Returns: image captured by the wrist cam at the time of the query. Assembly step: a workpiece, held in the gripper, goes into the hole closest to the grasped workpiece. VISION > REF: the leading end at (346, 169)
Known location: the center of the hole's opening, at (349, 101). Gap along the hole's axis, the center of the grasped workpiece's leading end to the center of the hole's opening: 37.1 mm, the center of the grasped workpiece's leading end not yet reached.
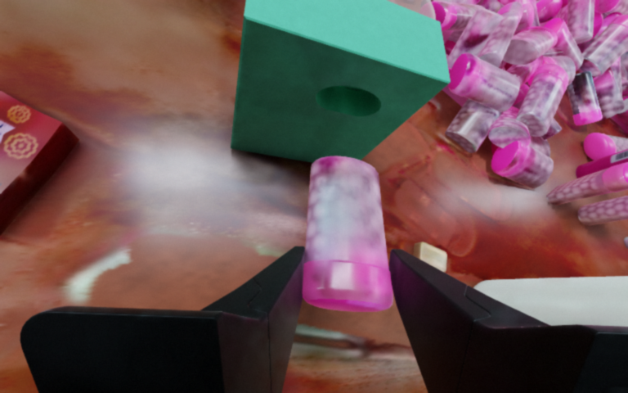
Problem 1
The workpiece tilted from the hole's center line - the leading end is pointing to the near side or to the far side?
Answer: Far side

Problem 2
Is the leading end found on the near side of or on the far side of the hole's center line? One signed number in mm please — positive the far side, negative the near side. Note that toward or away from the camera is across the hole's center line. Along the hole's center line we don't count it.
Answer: 4.3

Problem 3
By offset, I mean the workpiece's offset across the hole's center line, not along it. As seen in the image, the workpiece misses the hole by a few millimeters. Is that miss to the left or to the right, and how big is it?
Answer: To the left, 2.5 mm

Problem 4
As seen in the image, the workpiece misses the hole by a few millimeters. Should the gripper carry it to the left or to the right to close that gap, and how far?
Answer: To the right, 2.5 mm

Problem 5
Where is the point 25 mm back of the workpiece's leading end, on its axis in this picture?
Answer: (347, 214)

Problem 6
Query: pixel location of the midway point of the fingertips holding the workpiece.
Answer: (344, 260)

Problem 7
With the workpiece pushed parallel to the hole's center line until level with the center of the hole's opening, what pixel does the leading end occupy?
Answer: (345, 106)

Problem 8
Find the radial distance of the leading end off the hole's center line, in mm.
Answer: 4.9
